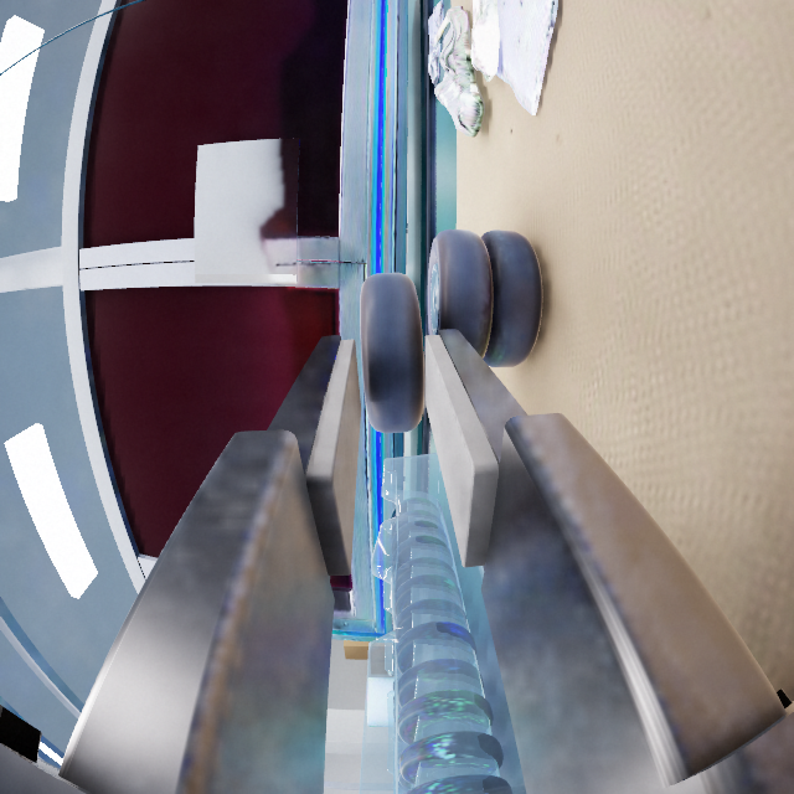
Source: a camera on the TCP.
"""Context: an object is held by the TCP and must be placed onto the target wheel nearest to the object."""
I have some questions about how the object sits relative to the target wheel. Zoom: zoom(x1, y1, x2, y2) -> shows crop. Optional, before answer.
zoom(170, 80, 600, 510)
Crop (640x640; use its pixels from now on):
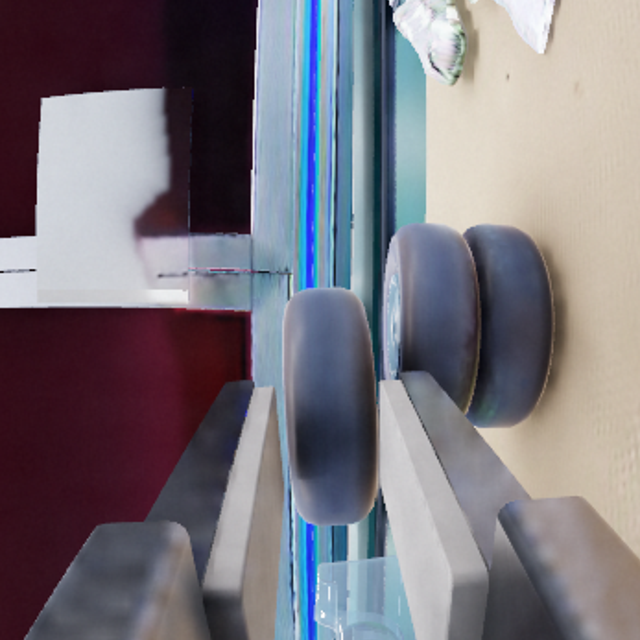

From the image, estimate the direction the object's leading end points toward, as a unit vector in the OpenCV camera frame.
[1.00, -0.06, 0.03]

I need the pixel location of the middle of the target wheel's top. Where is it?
(390, 326)

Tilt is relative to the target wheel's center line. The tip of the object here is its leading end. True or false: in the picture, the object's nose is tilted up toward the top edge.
True

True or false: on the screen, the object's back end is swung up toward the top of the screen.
False

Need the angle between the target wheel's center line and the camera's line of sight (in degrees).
84

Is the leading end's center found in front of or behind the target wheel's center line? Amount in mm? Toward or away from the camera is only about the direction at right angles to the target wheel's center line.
Hard to tell from this view: somewhere between 19.0 mm in front and 6.0 mm in front. I'd look again from closer, or from another side.

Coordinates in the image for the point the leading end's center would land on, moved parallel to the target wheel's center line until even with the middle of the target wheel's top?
(397, 405)

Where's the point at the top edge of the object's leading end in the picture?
(362, 295)

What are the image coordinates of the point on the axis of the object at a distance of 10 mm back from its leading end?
(314, 407)

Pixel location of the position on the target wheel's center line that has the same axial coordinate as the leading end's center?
(363, 326)

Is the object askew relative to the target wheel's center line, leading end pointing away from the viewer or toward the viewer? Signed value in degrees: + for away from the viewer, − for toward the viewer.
1

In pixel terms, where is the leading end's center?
(368, 404)
